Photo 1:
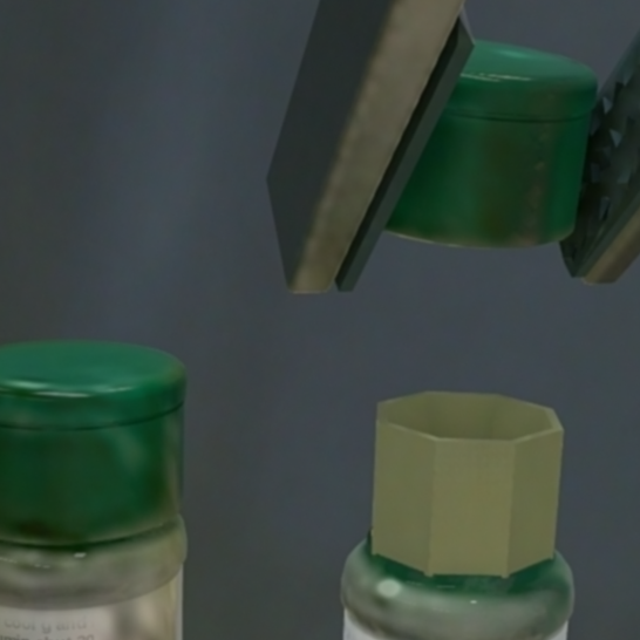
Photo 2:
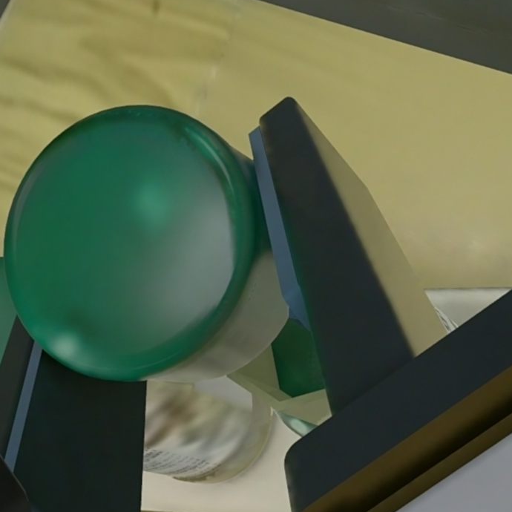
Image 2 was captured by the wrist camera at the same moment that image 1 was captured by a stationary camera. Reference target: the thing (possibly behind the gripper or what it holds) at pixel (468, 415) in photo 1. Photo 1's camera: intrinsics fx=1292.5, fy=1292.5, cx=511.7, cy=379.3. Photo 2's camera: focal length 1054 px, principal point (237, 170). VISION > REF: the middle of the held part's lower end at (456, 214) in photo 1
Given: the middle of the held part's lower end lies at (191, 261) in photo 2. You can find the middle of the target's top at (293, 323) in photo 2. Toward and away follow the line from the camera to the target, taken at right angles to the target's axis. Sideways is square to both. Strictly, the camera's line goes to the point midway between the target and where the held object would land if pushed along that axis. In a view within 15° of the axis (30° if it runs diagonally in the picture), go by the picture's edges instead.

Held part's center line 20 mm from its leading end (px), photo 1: (472, 76)
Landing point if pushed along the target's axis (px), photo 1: (446, 407)

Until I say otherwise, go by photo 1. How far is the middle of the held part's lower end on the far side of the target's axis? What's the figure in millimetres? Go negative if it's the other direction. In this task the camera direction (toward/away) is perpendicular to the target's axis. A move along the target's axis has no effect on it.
4
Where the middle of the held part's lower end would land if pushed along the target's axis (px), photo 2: (271, 306)
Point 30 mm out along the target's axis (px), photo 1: (480, 213)
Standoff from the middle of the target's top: 29 mm
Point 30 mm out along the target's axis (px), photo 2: (211, 278)

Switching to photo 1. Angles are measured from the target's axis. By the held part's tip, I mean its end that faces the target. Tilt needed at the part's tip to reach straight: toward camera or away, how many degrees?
Toward, 8°
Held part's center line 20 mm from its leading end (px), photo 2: (129, 240)

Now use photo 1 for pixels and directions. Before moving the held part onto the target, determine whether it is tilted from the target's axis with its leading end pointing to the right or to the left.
Left

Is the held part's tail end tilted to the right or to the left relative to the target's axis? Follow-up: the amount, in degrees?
Right, 4 degrees
